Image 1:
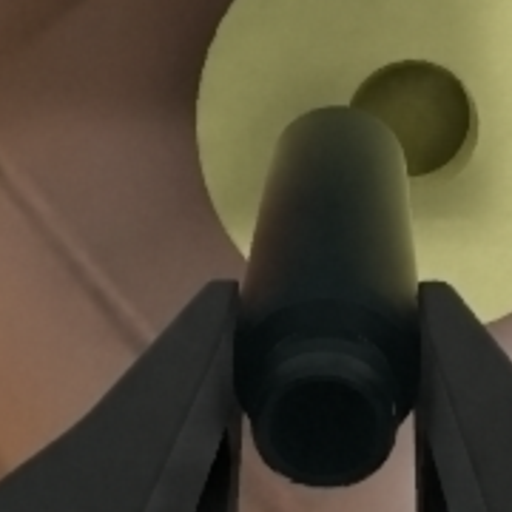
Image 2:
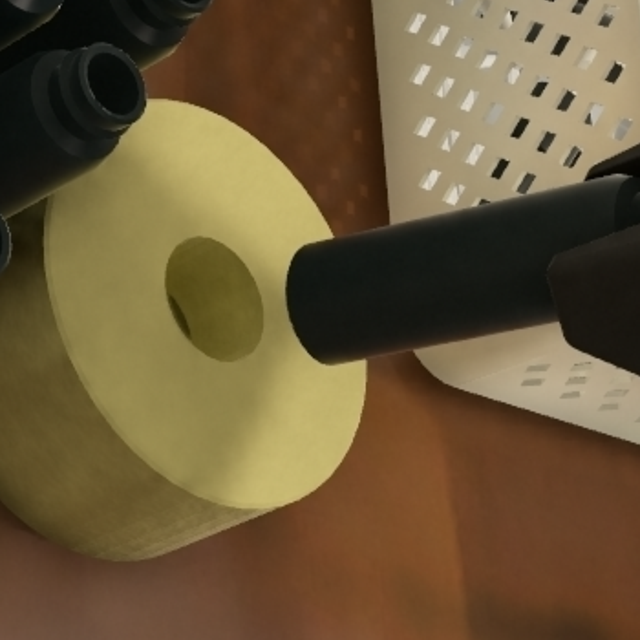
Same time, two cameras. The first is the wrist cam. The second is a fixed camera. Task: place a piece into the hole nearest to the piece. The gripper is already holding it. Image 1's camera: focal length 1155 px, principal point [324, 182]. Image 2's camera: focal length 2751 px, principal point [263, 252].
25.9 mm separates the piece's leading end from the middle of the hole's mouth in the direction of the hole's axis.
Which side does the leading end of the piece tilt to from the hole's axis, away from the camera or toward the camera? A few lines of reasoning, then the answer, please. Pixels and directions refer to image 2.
If it were straight, the piece would be seen about 50° from end-on
It's seen about 57° from end-on
Its rear end leans 57 - 50 = 7° away from the camera, so its leading end points toward the camera
Final answer: Toward

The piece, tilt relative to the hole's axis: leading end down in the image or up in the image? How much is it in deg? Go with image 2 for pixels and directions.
11° up

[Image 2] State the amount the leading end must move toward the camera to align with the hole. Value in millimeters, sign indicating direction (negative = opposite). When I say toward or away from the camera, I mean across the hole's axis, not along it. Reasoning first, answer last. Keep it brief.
Leading end at [317, 305], hole at [215, 298]
Gap along the axis ≈ 25.9 mm
Pushed straight in, it lands at [203, 358]
Its miss has a component of 36.3 px toward the camera
Scale that way ≈ 4.28 px/mm
Offset = 36.3 / 4.28 = 8.5 mm
Final answer: -8.5
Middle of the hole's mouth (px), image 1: [412, 126]
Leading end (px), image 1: [337, 169]
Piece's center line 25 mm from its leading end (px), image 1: [333, 244]
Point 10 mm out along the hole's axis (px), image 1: [414, 133]
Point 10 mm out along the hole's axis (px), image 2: [257, 278]
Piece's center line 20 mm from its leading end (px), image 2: [430, 281]
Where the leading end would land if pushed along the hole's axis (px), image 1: [342, 146]

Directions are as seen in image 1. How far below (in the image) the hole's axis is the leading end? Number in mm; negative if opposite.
3.2

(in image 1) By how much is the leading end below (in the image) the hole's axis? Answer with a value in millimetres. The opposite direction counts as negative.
3.2

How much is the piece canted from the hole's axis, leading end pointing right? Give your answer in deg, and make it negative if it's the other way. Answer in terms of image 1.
-1
